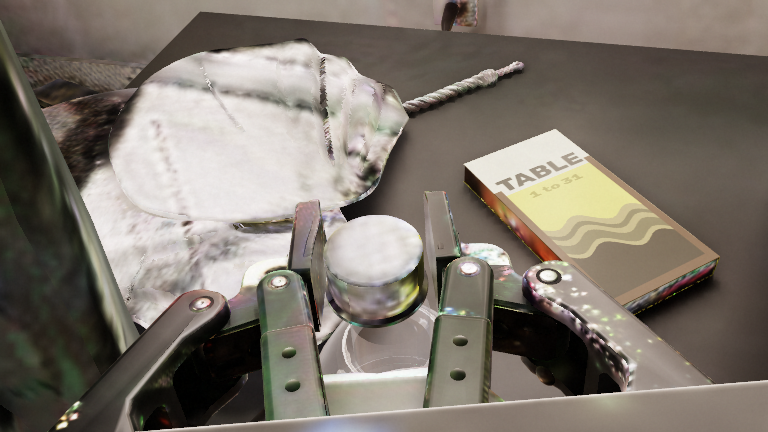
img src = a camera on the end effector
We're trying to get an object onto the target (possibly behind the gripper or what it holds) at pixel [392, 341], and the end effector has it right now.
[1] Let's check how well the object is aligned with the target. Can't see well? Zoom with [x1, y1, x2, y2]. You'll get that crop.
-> [300, 160, 570, 430]
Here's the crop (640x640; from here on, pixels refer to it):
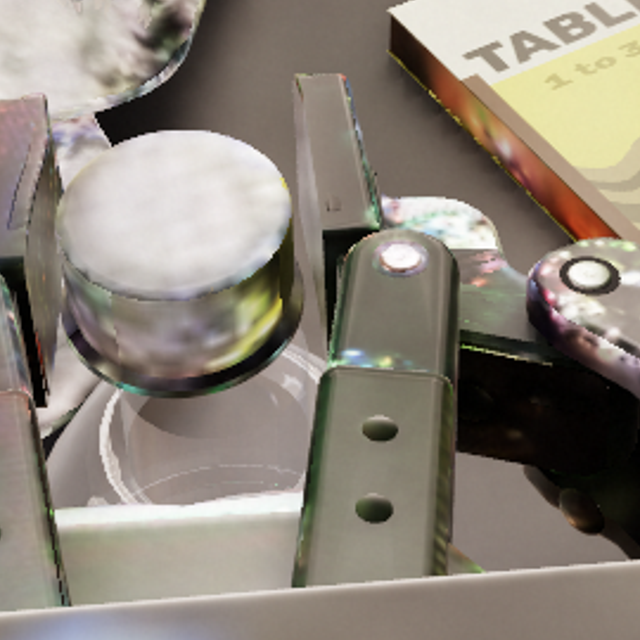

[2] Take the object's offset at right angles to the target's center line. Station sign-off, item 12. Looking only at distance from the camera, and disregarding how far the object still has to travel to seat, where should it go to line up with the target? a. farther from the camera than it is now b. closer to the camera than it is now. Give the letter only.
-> b

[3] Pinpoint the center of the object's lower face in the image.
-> [182, 302]

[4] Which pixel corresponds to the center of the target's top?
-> [218, 430]

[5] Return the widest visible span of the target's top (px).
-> 267

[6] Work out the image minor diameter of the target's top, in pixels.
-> 218

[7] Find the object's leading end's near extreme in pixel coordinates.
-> [192, 401]

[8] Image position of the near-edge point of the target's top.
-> [231, 548]

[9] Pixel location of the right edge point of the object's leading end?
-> [304, 289]

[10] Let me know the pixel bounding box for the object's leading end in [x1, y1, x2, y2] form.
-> [62, 214, 304, 402]

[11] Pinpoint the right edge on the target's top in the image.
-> [352, 416]

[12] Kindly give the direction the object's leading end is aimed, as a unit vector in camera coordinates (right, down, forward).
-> [0.07, 0.73, 0.68]

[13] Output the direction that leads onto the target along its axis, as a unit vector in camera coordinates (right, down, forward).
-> [0.07, 0.74, 0.67]

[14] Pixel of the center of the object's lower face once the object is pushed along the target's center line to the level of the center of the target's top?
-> [193, 396]

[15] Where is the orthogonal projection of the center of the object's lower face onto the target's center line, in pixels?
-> [209, 337]

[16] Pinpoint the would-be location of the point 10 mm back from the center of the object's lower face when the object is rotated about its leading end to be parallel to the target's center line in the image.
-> [176, 250]
